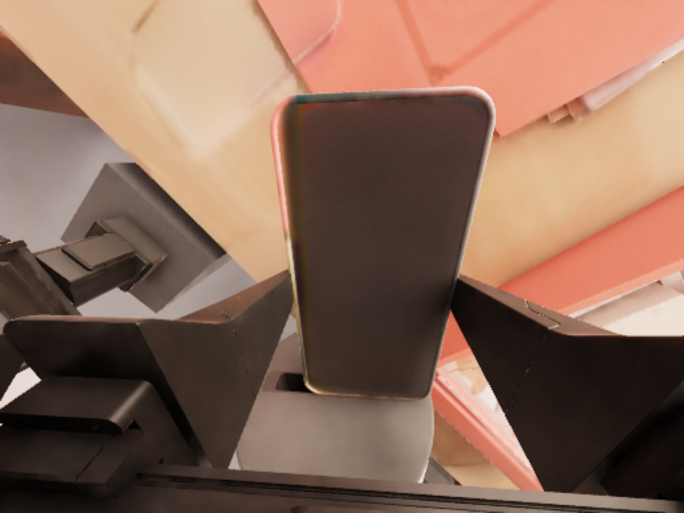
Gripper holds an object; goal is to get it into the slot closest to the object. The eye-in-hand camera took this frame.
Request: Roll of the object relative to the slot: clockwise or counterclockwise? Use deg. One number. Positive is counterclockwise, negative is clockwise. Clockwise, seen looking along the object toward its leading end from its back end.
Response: 0.5

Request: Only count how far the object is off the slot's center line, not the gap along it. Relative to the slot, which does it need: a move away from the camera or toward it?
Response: away

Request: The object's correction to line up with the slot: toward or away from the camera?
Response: Away
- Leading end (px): (365, 391)
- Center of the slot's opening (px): (335, 385)
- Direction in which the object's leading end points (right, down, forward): [0.02, 0.92, 0.40]
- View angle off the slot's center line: 34.1°
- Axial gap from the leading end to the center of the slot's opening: 0.4 mm
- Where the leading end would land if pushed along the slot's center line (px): (365, 391)
